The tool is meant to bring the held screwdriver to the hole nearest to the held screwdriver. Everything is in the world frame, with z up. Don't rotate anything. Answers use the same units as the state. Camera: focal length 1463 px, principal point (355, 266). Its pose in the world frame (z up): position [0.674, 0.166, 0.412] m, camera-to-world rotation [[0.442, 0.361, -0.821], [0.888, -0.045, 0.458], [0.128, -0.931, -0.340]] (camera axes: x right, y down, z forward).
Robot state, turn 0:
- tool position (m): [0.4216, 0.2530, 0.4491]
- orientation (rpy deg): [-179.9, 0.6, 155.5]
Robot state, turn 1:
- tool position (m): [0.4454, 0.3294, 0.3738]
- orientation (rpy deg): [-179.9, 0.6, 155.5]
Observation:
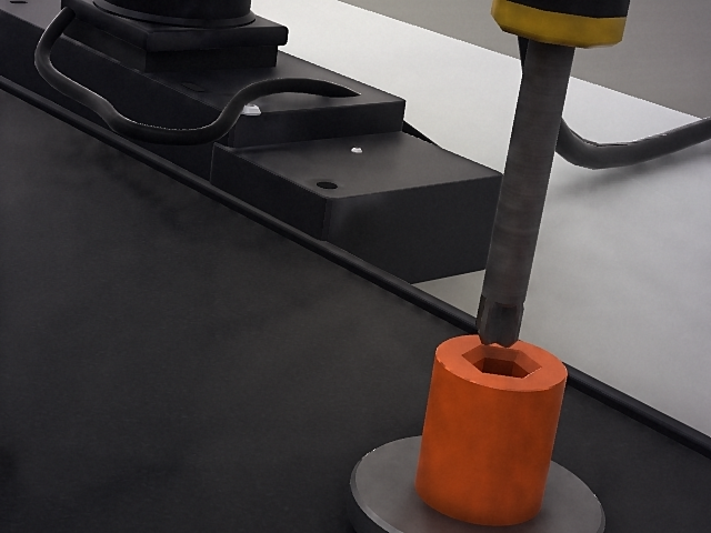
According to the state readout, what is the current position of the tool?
[0.4454, 0.3294, 0.3738]
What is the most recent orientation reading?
[-179.9, 0.6, 155.5]
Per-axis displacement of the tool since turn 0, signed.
[0.0238, 0.0764, -0.0753]
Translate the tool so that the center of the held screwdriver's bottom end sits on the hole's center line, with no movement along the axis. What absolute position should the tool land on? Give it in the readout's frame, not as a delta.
[0.4417, 0.3347, 0.3738]
